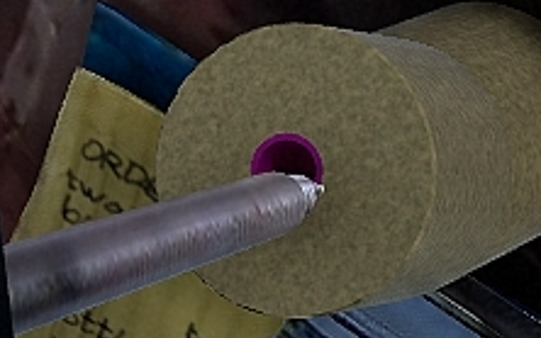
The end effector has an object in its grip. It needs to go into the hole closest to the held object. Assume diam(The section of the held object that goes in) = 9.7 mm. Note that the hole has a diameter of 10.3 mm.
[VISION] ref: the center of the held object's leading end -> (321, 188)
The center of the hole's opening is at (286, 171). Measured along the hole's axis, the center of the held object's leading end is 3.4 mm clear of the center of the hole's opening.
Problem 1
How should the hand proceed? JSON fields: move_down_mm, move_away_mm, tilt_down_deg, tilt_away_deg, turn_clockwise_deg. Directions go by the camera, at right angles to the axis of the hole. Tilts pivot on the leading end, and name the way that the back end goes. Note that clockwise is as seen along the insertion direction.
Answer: {"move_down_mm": -3.0, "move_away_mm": 7.4, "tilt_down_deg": -6, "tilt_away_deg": 3, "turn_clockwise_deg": 0}
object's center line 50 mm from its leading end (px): (196, 228)
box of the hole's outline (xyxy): [257, 140, 315, 201]
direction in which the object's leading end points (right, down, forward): [0.57, -0.11, 0.81]
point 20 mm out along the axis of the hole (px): (233, 172)
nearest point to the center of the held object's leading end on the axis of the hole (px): (277, 171)
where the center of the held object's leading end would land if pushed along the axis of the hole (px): (329, 187)
